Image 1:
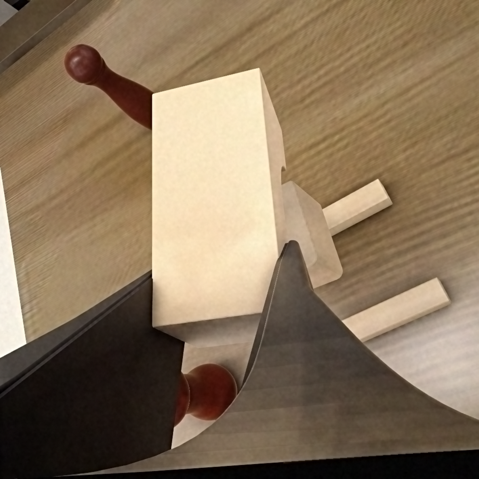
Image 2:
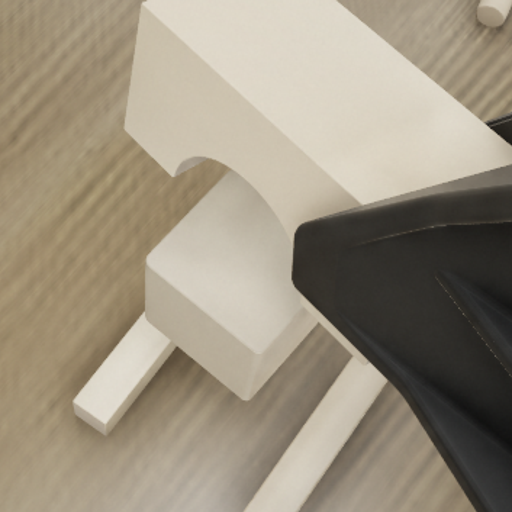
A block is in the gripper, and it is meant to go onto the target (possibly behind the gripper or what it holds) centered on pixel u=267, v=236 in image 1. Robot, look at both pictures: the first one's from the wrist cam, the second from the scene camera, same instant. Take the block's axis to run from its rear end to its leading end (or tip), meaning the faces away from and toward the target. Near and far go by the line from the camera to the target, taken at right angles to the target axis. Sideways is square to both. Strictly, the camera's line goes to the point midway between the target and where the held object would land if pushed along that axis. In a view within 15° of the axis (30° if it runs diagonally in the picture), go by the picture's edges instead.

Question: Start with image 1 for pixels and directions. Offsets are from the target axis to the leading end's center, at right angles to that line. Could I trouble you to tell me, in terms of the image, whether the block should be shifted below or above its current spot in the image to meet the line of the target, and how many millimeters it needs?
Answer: Above, 3 mm

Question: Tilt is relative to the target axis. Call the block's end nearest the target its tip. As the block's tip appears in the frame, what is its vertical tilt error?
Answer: Tip tilted down

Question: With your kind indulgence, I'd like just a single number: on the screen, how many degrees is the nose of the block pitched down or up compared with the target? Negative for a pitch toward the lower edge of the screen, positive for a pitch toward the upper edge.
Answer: -12°

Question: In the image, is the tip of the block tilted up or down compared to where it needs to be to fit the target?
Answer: down

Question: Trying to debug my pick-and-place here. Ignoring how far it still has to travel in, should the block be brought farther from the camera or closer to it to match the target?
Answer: Farther

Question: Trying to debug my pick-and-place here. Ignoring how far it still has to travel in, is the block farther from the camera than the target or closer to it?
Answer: Closer

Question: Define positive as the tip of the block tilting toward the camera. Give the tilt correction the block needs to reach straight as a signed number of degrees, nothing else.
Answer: 6

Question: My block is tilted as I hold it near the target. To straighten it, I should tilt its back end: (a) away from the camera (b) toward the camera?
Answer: a

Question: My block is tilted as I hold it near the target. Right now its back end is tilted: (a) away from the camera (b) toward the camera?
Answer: b

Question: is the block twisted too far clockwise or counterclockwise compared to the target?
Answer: clockwise

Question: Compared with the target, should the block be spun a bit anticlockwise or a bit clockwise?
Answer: anticlockwise

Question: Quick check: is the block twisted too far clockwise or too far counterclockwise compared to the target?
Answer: clockwise
